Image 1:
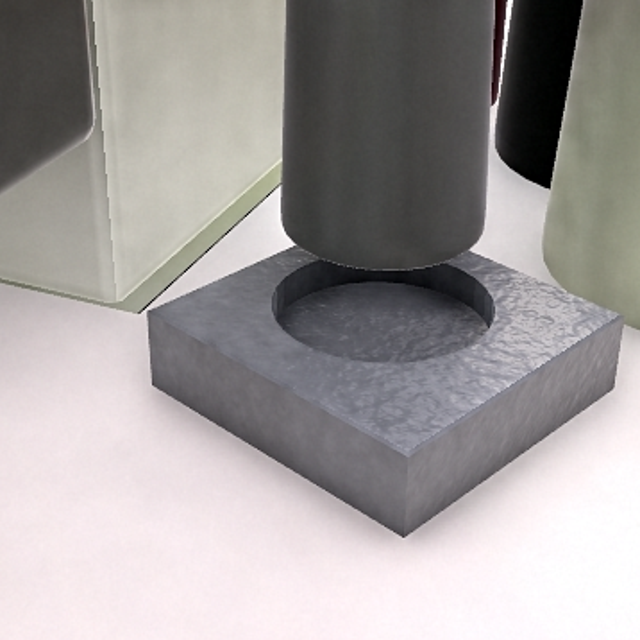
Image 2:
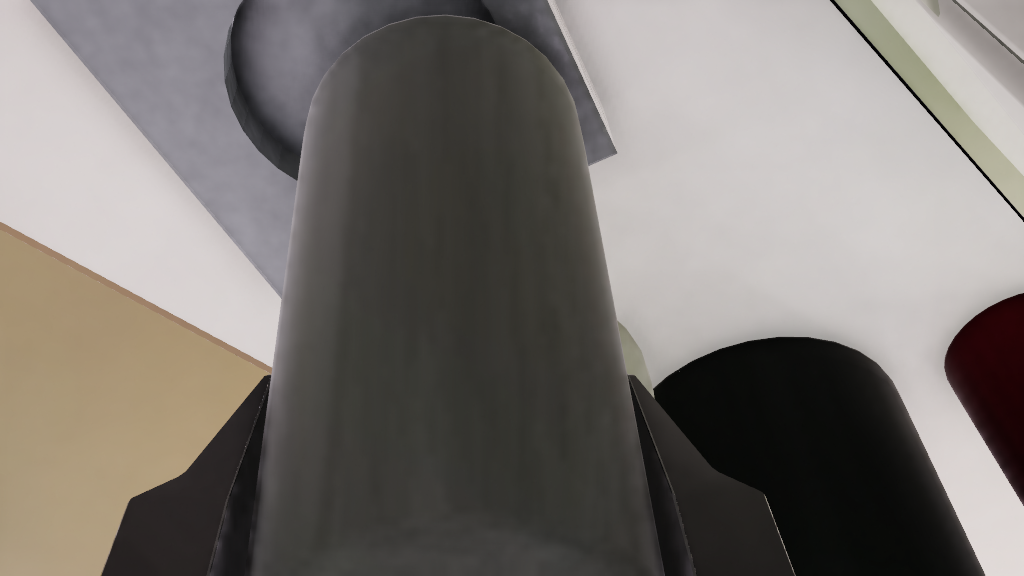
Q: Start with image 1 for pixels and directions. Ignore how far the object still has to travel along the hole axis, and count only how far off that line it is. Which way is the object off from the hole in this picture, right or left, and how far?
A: Left, 1 mm
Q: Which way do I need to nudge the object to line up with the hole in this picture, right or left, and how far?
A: Right, 1 mm
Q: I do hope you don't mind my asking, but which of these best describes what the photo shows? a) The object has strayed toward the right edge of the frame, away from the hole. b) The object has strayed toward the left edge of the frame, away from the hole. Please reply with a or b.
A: b
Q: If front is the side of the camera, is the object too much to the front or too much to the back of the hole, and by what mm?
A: Too much to the back, 18 mm.
